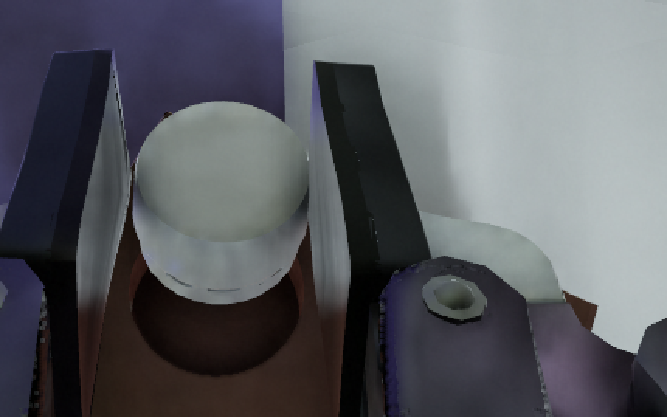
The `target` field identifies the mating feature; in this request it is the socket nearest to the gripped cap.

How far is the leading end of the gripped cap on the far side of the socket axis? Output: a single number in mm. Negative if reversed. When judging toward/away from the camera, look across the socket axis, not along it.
3.7
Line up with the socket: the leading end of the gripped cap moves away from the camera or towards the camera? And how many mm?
towards, 3.7 mm
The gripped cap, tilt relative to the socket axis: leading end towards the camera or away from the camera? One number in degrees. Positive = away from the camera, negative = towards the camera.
-8
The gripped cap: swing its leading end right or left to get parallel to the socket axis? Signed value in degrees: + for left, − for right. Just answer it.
0
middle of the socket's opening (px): [217, 286]
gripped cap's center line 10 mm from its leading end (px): [222, 184]
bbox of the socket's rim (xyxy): [129, 207, 303, 375]
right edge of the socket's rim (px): [304, 289]
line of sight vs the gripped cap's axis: 34 degrees
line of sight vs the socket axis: 24 degrees
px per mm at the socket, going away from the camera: 7.3
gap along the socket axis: 8.2 mm
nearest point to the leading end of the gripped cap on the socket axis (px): [218, 259]
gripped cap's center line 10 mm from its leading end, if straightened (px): [221, 194]
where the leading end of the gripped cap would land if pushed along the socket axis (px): [218, 260]
